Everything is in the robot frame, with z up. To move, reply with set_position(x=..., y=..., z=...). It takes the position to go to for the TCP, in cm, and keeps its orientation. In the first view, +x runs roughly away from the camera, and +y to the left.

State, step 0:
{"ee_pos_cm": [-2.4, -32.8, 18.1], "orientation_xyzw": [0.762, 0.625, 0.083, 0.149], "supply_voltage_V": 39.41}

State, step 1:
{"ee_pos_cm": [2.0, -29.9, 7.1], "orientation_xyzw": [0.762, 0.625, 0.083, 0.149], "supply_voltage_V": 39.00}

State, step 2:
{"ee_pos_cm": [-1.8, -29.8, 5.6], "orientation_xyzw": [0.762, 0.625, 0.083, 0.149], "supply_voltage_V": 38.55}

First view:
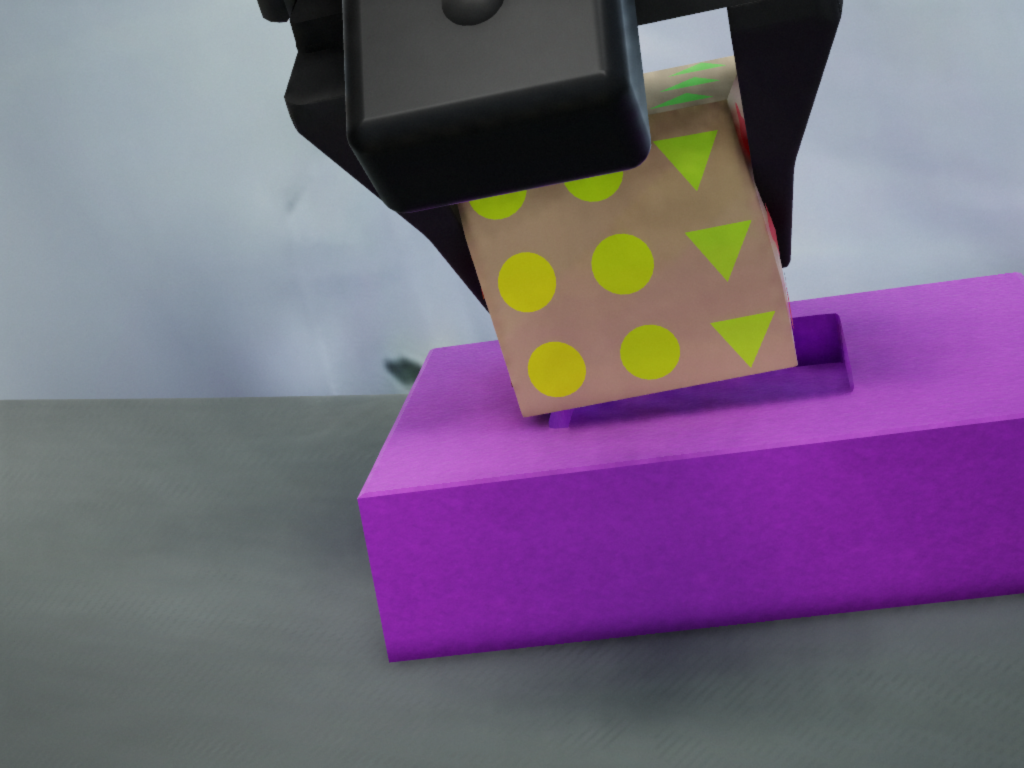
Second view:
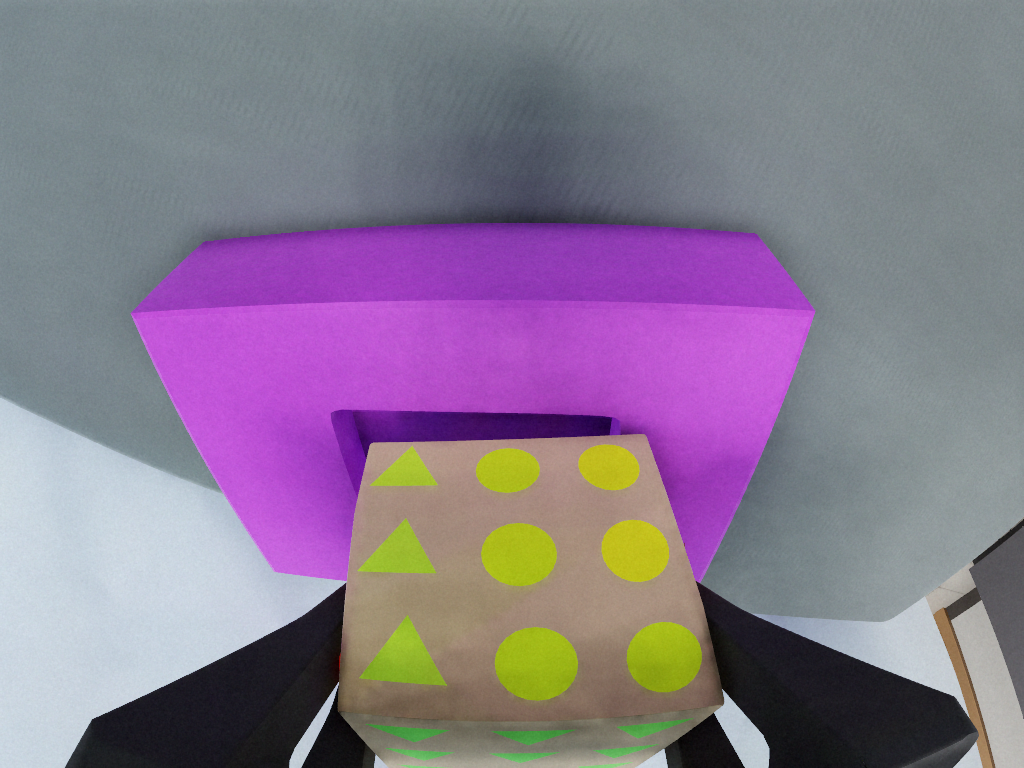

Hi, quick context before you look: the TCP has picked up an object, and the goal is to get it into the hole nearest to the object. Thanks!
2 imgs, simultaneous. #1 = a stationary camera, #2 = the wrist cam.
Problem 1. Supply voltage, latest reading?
38.55 V
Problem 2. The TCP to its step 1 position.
set_position(x=2.0, y=-29.9, z=7.1)
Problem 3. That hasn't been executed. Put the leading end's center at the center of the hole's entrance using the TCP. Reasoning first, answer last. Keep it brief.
Now at [-1.8, -29.8, 5.6]
Move by [-0.2, -0.8, -0.4]
x: -1.8 - 0.2 = -2.0
y: -29.8 - 0.8 = -30.6
z: 5.6 - 0.4 = 5.2
Answer: set_position(x=-2.0, y=-30.6, z=5.2)
